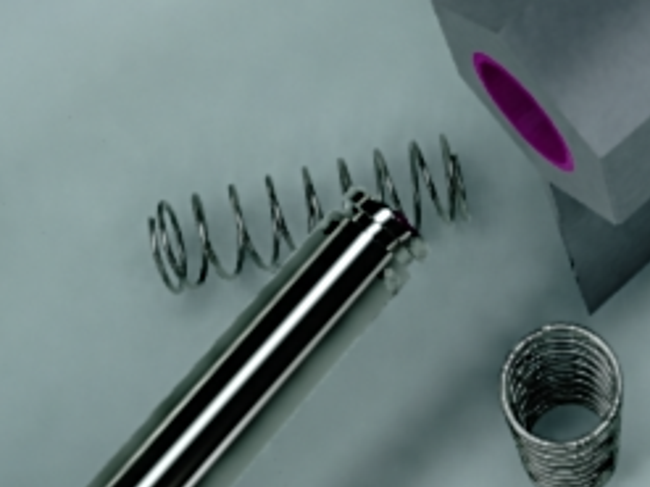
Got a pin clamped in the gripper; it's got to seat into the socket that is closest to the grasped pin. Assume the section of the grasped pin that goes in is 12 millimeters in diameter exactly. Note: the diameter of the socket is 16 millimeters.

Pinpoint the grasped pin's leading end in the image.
(394, 217)
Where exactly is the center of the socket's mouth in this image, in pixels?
(522, 112)
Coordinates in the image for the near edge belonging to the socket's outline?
(534, 103)
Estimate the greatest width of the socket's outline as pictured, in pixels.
131 px
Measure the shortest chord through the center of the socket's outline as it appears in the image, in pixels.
29 px
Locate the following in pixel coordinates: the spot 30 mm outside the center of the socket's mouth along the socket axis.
(329, 275)
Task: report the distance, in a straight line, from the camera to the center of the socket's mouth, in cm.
16.2 cm
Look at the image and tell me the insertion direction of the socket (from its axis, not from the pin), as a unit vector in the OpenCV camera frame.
[0.74, -0.61, 0.27]
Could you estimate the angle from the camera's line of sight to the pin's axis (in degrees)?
83°
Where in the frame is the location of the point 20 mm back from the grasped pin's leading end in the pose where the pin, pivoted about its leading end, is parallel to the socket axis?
(254, 334)
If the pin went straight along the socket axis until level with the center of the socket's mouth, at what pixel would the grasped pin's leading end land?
(526, 106)
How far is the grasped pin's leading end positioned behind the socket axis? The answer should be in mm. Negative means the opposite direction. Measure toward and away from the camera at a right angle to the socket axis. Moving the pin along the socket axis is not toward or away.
-3.5
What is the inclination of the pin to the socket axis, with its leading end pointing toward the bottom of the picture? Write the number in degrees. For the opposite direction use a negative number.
-9
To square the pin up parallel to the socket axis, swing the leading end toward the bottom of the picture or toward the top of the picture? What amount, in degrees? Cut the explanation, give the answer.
Down, 9°
